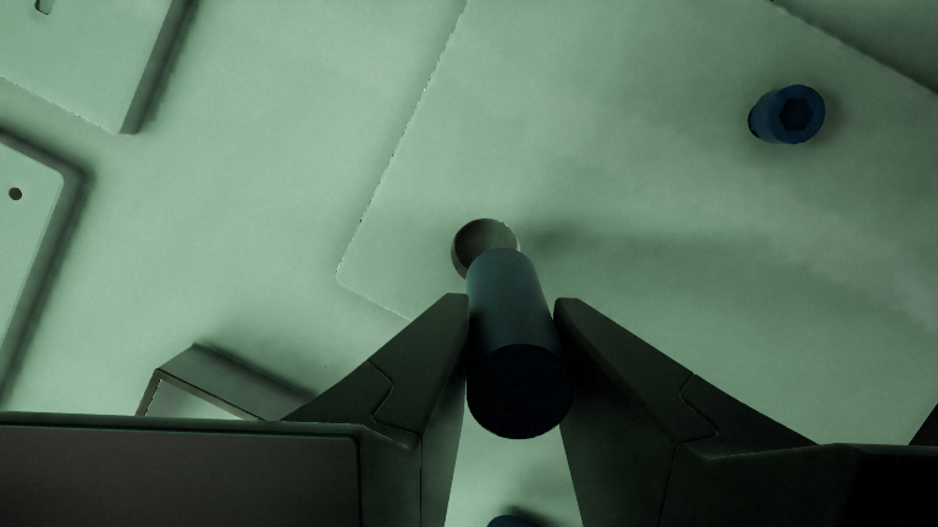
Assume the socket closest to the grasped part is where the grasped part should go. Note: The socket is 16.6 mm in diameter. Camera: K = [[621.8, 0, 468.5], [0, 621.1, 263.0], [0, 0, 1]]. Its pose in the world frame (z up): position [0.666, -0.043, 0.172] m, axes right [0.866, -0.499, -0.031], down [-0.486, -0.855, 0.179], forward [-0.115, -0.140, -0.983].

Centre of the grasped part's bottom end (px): (501, 281)
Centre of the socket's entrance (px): (485, 252)
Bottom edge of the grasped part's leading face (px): (500, 314)
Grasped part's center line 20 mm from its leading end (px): (507, 316)
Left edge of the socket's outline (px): (451, 252)
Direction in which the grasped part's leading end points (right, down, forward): [-0.01, -0.31, 0.95]
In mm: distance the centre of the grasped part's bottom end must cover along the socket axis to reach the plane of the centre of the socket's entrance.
Can't tell exactly from nearly end-on: probably 10 to 26 mm. A side view would settle it.
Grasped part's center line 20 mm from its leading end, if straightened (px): (503, 303)
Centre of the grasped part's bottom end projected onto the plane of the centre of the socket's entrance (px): (500, 266)
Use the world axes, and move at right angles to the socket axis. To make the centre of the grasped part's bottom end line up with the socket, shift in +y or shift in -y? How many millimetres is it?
5 mm +y
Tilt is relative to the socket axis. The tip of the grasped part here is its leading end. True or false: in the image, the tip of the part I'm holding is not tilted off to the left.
False
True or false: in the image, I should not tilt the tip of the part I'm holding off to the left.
True
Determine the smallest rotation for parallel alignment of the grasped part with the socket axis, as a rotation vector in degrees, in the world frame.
[-8, 2, 0]
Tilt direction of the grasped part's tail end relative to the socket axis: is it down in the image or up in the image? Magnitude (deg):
8° down
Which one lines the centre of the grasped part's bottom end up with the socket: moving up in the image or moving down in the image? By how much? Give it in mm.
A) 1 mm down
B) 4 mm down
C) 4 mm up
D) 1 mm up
C
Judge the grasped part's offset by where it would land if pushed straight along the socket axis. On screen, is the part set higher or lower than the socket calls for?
lower
